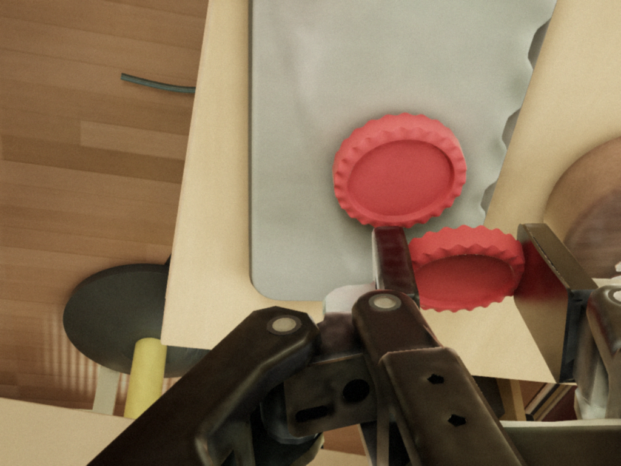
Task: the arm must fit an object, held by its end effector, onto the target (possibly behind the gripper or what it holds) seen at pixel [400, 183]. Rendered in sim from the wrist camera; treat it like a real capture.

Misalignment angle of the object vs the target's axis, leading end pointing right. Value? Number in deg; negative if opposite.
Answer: 6
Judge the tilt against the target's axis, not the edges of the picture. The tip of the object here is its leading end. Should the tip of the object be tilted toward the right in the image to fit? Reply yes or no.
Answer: no
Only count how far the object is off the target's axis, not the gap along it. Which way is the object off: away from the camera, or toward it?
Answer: away
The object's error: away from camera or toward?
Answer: Away from the camera.
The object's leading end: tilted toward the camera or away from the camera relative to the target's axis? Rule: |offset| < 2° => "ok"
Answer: toward
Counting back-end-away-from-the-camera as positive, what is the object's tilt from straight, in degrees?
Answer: 10 degrees
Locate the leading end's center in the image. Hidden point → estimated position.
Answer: [457, 260]
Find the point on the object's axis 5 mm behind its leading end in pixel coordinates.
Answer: [459, 278]
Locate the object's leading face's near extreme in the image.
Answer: [448, 225]
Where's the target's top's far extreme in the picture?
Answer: [412, 228]
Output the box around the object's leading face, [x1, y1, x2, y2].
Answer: [392, 223, 523, 291]
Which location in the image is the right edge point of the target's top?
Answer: [467, 166]
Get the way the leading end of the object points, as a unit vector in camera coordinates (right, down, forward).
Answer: [0.00, -0.83, 0.56]
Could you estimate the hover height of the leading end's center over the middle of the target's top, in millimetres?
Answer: 10.5 mm
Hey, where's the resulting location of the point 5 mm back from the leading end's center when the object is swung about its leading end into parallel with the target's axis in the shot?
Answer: [461, 275]
